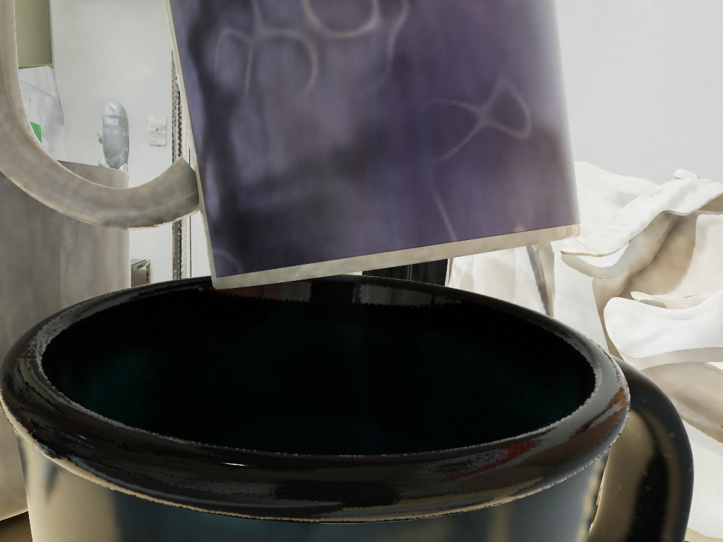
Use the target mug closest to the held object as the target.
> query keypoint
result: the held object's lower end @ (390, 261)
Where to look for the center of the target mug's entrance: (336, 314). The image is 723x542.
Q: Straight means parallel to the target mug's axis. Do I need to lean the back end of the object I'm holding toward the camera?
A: Yes.

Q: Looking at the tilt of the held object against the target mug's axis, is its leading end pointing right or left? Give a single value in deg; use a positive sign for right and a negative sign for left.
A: 12

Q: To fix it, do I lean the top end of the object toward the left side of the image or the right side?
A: Right side

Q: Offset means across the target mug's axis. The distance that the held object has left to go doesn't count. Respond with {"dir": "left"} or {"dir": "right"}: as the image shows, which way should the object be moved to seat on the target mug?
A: {"dir": "left"}

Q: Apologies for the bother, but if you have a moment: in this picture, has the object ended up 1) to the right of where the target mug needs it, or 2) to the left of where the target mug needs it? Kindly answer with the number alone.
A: 1

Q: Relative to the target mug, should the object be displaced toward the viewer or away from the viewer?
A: Toward the viewer

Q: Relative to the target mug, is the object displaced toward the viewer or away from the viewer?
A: Away from the viewer

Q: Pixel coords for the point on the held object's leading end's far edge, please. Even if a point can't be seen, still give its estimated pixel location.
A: (385, 259)

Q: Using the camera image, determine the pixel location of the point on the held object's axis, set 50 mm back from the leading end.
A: (356, 34)

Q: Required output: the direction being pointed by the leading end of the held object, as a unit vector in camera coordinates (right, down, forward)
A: [0.15, 0.99, 0.04]

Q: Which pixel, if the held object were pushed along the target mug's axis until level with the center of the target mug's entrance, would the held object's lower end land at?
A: (386, 308)

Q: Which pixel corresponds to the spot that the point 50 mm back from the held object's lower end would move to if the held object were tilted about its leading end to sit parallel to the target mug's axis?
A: (406, 18)

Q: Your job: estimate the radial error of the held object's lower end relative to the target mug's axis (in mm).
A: 13.4 mm
